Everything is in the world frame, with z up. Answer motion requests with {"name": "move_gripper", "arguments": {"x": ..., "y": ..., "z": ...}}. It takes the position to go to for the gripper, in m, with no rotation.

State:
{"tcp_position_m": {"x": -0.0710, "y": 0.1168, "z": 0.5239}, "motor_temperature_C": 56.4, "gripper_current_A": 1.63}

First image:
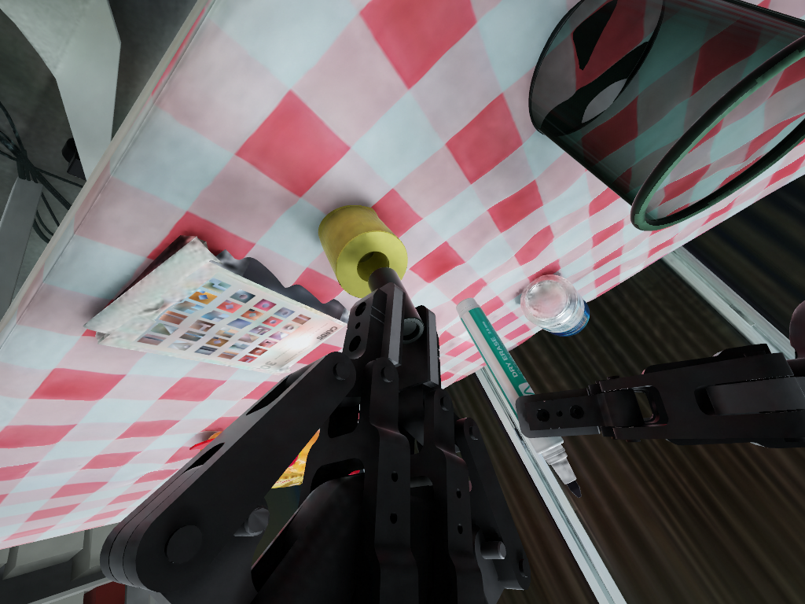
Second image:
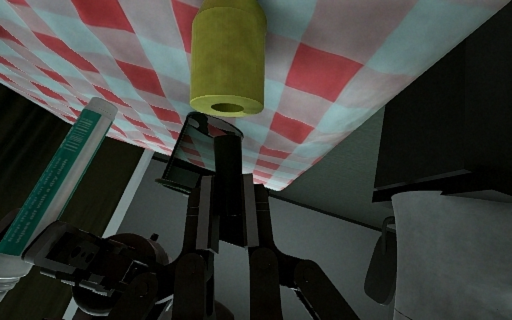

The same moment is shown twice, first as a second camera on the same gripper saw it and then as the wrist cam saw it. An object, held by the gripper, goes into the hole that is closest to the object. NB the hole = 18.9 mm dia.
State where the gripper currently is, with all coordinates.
{"x": -0.0710, "y": 0.1168, "z": 0.5239}
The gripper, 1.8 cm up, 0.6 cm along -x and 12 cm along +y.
{"name": "move_gripper", "arguments": {"x": -0.0770, "y": 0.2368, "z": 0.5419}}
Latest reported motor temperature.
56.4 C
